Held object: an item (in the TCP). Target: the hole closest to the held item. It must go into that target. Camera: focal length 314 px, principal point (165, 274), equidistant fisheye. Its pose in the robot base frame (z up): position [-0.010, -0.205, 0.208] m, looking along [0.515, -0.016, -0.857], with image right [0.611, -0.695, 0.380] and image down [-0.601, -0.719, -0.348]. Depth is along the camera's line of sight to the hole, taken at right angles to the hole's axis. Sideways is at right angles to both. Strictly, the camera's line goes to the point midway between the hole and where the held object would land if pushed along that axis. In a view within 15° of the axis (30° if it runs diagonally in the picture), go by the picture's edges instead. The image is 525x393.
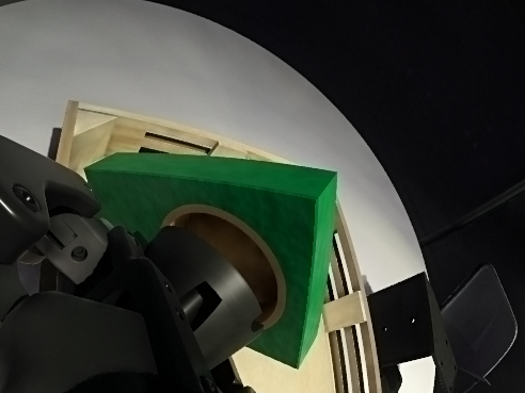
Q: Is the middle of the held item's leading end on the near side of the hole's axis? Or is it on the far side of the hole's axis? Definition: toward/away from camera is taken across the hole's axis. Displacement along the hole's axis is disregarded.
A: Near side

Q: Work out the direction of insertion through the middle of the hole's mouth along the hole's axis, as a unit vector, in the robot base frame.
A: [1.00, -0.06, 0.00]

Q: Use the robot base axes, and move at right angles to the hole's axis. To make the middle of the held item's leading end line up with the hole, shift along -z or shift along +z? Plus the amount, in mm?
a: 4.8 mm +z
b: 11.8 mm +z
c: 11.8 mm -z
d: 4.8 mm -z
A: d

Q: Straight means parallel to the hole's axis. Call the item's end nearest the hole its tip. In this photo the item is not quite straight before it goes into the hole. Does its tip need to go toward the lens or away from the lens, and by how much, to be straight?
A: Away from the lens, 14.1°
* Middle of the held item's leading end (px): (206, 285)
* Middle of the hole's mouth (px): (216, 274)
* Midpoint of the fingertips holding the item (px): (167, 303)
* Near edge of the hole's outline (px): (251, 238)
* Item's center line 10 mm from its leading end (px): (190, 300)
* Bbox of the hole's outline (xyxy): [164, 212, 277, 326]
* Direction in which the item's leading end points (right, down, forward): [0.72, -0.63, 0.29]
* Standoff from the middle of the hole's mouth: 12.0 mm
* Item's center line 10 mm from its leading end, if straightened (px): (192, 299)
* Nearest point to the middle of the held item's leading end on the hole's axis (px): (201, 289)
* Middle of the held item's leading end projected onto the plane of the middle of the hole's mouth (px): (221, 270)
